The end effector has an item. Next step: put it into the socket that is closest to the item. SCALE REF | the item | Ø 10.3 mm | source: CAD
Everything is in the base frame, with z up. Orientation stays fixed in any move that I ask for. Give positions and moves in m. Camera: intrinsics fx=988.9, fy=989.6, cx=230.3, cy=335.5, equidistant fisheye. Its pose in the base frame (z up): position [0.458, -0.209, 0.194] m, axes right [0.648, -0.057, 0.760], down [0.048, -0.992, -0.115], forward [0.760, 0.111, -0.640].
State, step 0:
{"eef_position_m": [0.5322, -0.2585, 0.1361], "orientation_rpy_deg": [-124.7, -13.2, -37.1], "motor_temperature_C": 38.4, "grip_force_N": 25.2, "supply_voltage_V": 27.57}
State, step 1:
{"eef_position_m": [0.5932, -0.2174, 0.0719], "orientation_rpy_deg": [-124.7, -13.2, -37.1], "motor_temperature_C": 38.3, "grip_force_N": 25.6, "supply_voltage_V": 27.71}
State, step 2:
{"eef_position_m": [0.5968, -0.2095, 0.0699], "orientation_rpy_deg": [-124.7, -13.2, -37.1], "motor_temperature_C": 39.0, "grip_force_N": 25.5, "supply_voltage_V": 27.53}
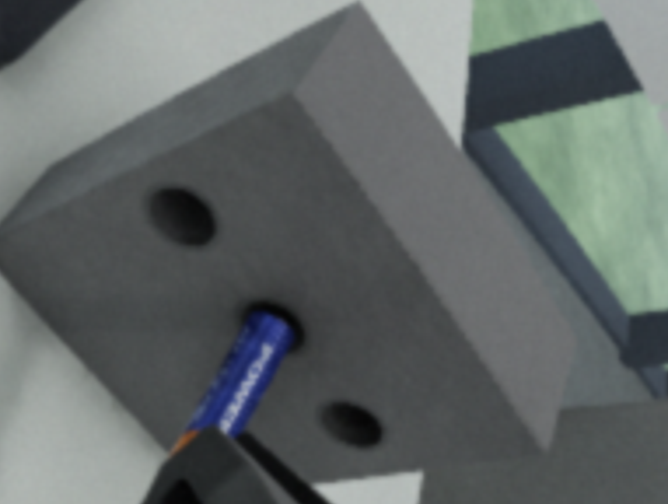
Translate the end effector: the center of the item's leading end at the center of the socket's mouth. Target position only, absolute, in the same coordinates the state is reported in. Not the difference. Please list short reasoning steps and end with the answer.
Now at [0.5968, -0.2095, 0.0699]
Move by [0.0047, -0.0003, -0.0042]
x: 0.5968 + 0.0047 = 0.6015
y: -0.2095 - 0.0003 = -0.2098
z: 0.0699 - 0.0042 = 0.0657
Answer: [0.6015, -0.2098, 0.0657]

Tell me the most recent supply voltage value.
27.53 V

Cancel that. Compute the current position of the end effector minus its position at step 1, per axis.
[0.0036, 0.0079, -0.0020]
